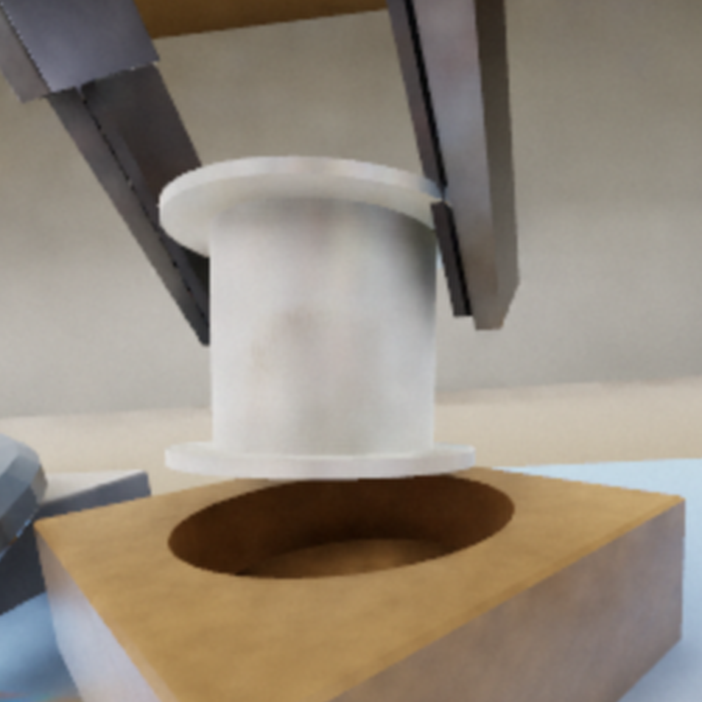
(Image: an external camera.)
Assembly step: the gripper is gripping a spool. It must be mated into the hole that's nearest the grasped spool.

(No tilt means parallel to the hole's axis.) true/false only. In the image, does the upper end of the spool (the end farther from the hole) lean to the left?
false
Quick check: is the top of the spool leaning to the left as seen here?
No.
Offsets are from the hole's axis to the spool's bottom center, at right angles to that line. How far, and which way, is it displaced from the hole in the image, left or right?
2.4 mm left
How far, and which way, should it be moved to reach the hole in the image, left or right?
2.4 mm right
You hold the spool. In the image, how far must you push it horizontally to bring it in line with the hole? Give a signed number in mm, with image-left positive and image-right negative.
-2.4 mm
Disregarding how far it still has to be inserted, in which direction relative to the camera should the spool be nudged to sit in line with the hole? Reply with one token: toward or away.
toward
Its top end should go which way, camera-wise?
Toward the camera.
